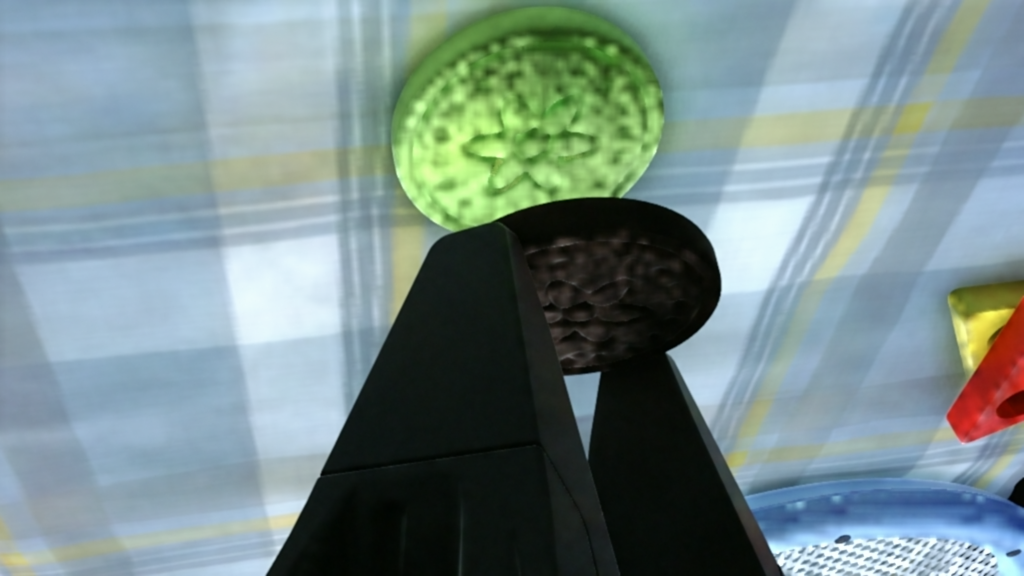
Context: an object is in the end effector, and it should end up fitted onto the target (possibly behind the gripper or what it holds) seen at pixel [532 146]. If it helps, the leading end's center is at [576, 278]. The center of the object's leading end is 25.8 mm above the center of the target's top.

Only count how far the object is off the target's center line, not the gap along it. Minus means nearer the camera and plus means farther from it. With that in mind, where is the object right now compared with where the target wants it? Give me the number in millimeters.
+4 mm
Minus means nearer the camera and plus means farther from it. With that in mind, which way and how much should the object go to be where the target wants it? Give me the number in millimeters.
-4 mm
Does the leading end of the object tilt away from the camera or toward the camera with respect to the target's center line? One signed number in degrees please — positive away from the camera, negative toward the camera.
-10.7
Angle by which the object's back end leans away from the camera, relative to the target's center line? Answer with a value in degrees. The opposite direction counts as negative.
+10.7
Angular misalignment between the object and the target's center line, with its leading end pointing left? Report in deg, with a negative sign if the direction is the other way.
-7.2
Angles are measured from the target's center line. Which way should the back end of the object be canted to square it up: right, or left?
It should be canted right.
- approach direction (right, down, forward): [-0.20, -0.73, 0.66]
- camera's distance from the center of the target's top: 15.7 cm
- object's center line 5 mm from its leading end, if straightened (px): [584, 303]
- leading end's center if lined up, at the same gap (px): [570, 261]
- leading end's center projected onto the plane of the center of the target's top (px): [538, 163]
